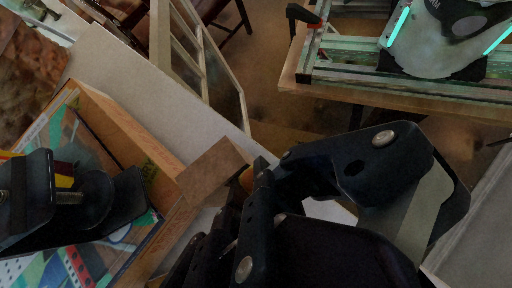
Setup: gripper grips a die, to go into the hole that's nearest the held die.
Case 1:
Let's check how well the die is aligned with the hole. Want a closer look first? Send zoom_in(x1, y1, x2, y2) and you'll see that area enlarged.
zoom_in(190, 100, 290, 200)
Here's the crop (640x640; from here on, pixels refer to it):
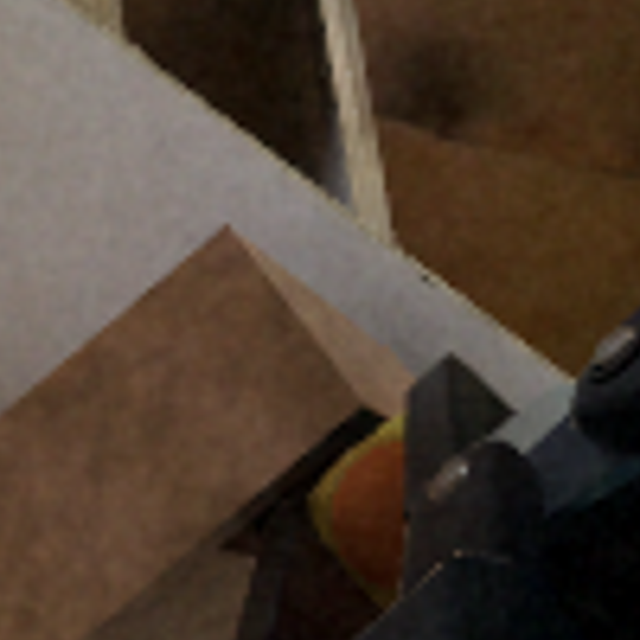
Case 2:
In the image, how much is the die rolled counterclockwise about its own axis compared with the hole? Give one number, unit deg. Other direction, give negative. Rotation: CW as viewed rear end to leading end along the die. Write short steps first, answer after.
Across its leading end, its midline runs from (308, 504) to (430, 401)
Matched to the hole, that would run from (309, 504) to (430, 401)
So it's rolled about 1° clockwise
Answer: -1
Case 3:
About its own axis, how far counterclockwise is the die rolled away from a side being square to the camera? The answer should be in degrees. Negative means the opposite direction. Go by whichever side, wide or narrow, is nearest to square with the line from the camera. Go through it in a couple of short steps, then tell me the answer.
Across its leading end, its midline runs from (308, 504) to (430, 401)
Square to the camera, that would run from (306, 503) to (431, 403)
So it's rolled about 8° counterclockwise
Answer: 8
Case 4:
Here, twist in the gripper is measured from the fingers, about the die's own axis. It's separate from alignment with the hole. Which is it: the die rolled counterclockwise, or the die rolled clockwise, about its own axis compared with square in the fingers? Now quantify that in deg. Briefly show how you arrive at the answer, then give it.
Across its leading end, its midline runs from (308, 504) to (430, 401)
Square in the fingers, that would run from (313, 504) to (427, 401)
So it's rolled about 10° clockwise
Answer: clockwise, 10°
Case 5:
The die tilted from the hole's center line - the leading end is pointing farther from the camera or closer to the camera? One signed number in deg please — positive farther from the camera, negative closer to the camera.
-7
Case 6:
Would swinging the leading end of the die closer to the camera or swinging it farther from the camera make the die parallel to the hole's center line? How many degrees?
farther, 7°
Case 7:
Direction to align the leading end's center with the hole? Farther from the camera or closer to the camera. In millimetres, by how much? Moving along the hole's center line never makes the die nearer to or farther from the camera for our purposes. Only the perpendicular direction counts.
Can't tell exactly from this view: somewhere between 3.0 mm farther and 15.0 mm farther. A closer look or another angle would help.
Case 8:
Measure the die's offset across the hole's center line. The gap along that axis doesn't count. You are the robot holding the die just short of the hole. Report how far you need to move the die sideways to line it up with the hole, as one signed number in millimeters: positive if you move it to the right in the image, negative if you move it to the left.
-9.5 mm
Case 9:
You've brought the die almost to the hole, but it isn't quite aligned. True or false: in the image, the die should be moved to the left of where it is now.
True
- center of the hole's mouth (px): (310, 504)
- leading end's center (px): (369, 453)
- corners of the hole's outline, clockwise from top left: (215, 550), (346, 440), (394, 463), (277, 561)
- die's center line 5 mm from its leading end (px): (395, 485)
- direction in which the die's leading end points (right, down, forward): [-0.62, -0.74, 0.26]
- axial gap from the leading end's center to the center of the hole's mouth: 1.7 mm
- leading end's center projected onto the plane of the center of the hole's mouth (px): (361, 442)
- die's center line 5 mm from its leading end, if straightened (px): (393, 485)
